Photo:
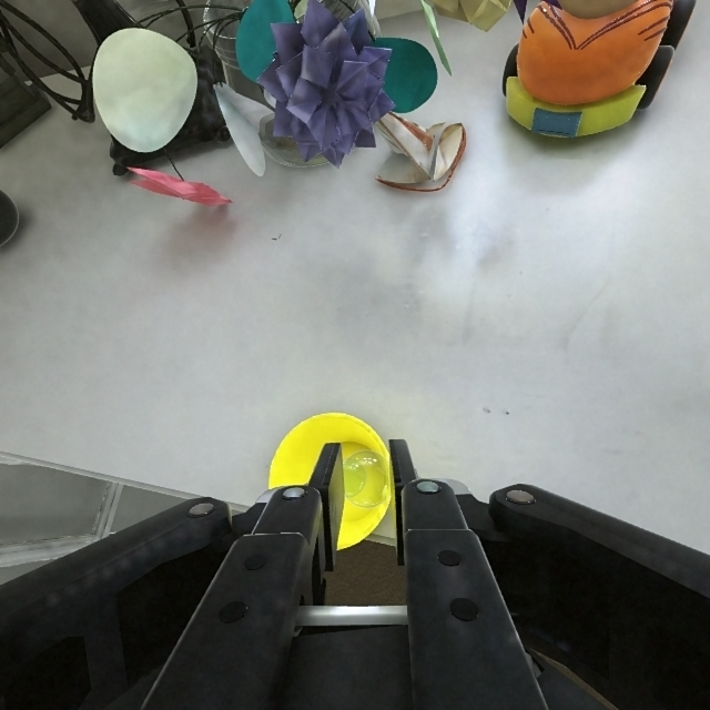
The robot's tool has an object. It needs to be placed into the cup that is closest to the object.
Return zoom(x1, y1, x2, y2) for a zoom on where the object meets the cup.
zoom(240, 310, 620, 690)
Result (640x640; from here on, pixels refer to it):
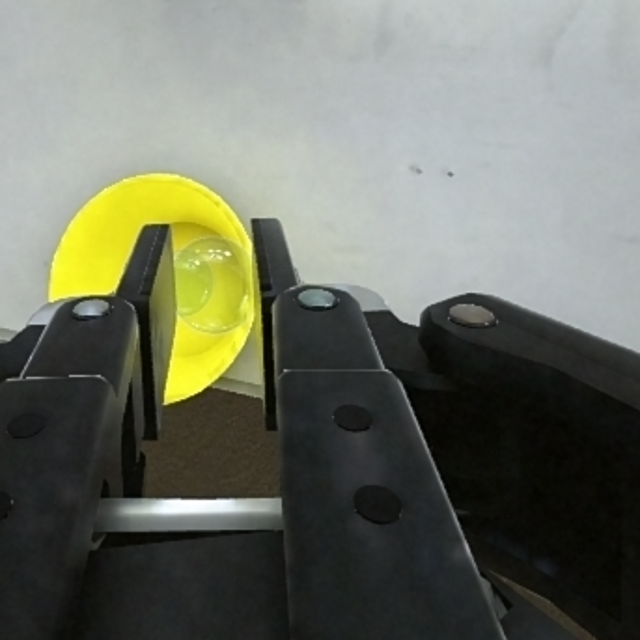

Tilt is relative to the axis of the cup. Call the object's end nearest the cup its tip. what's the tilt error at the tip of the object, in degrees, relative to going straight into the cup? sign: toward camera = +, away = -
-13°

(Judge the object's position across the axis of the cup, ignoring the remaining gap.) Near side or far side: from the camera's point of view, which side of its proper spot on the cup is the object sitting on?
Near side

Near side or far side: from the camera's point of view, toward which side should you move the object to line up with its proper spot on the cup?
Far side
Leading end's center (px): (214, 282)
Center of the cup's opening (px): (147, 282)
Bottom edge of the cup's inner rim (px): (130, 396)
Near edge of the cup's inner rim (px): (248, 297)
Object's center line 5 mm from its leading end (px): (213, 287)
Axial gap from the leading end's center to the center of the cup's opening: 30.6 mm
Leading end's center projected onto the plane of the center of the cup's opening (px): (242, 287)
